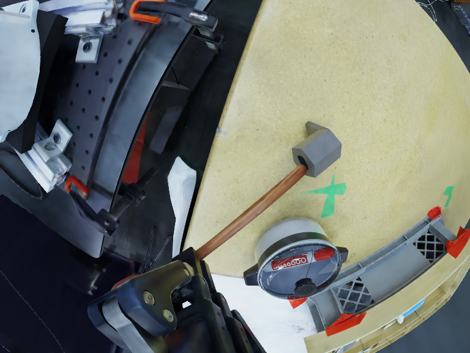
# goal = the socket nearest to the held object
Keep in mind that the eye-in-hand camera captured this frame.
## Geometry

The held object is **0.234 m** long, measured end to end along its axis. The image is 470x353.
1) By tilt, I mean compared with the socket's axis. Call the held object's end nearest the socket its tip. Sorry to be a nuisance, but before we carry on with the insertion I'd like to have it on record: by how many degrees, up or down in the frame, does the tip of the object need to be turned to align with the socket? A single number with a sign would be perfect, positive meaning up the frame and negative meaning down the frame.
-4°

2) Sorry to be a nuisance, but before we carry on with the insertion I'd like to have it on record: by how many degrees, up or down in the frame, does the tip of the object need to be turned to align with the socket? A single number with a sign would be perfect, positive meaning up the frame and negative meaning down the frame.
-4°

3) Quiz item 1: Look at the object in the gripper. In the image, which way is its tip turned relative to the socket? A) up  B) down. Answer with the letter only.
A

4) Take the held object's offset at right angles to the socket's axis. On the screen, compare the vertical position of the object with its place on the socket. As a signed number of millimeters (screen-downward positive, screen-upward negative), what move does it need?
-4.4 mm

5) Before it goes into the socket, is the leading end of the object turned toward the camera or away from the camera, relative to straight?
away
